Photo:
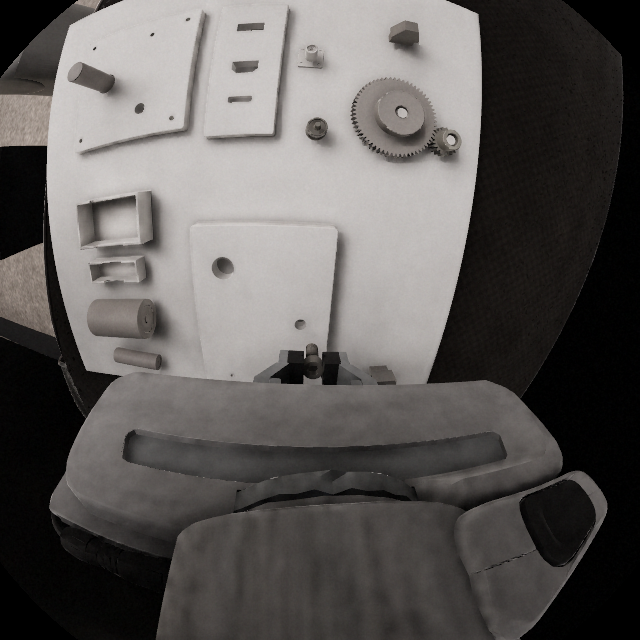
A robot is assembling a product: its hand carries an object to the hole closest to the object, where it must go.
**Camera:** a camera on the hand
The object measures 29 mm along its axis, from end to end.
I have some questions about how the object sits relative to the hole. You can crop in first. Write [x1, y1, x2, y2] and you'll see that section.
[250, 310, 350, 410]
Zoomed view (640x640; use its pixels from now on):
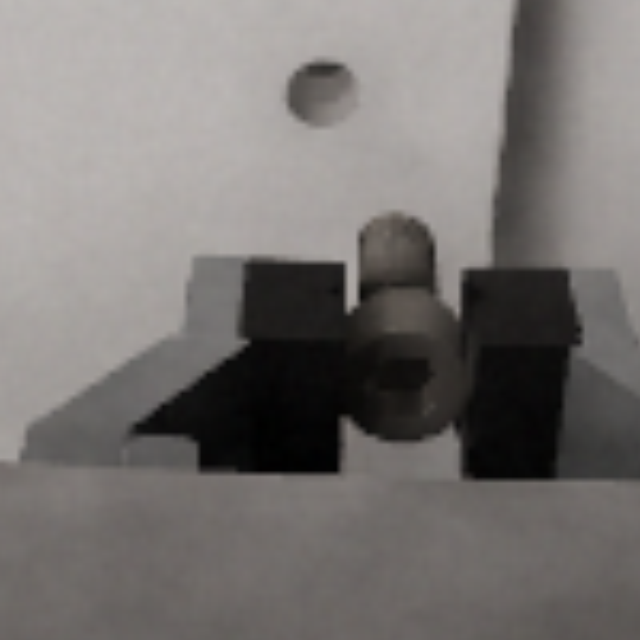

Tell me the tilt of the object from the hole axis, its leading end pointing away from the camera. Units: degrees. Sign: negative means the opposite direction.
4

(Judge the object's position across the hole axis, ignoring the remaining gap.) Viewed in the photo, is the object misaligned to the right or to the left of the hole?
Right

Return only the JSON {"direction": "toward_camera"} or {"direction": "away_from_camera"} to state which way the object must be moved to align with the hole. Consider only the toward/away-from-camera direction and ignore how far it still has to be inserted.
{"direction": "toward_camera"}

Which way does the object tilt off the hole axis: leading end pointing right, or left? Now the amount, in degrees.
right, 1 degree

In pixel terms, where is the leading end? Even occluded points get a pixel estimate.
[396, 244]

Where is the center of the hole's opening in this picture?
[323, 95]

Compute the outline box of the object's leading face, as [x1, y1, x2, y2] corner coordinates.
[357, 210, 434, 277]

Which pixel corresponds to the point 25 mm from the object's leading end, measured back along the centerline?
[402, 369]

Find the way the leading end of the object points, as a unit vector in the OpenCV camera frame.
[-0.05, -0.38, 0.92]

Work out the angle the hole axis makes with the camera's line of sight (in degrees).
28 degrees

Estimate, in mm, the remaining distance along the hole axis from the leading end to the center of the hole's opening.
30.4 mm

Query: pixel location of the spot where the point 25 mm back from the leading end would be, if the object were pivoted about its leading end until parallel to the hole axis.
[409, 385]

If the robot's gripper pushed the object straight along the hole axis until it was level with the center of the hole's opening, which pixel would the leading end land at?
[384, 109]

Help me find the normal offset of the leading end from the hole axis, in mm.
7.7 mm

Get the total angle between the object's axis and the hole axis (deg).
5 degrees
